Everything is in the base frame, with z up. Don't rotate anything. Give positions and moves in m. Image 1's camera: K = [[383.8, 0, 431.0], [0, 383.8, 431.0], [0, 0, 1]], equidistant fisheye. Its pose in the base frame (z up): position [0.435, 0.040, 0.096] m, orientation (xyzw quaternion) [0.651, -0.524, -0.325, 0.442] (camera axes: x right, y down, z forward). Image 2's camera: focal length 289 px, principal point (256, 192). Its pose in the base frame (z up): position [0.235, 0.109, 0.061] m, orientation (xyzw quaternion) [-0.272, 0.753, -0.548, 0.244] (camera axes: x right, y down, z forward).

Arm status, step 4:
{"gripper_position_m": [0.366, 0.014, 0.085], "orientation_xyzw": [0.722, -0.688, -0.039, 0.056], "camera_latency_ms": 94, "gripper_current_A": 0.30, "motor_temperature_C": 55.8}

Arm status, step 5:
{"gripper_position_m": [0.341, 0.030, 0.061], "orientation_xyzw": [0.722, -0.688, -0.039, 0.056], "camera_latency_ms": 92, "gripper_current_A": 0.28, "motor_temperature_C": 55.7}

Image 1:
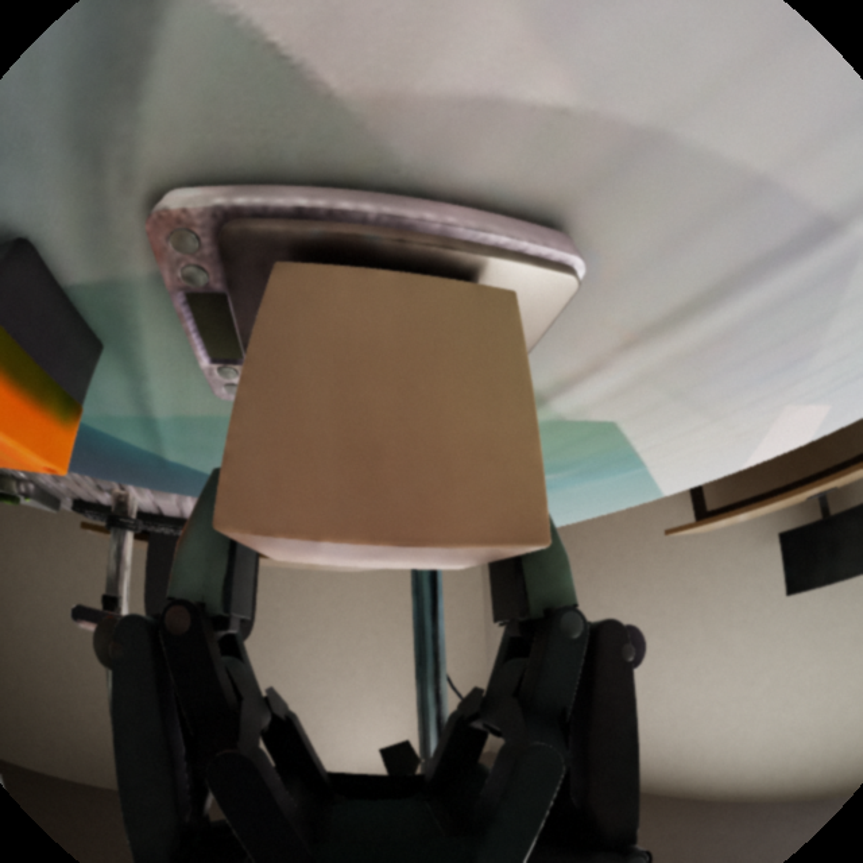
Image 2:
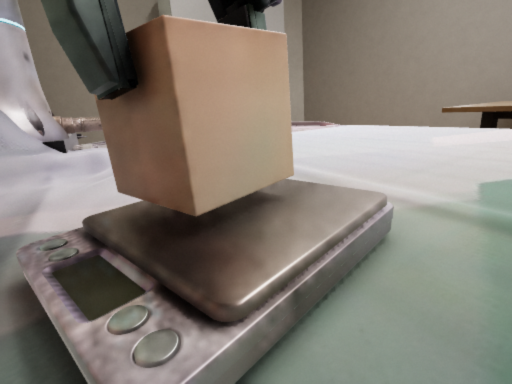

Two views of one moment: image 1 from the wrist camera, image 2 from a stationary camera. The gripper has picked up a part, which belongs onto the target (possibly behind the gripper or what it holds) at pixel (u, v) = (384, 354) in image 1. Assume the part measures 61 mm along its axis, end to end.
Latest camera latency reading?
92 ms
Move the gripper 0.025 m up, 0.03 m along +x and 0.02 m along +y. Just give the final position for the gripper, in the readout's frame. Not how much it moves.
[0.371, 0.050, 0.086]
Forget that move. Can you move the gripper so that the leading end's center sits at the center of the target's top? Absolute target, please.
[0.324, 0.028, 0.053]
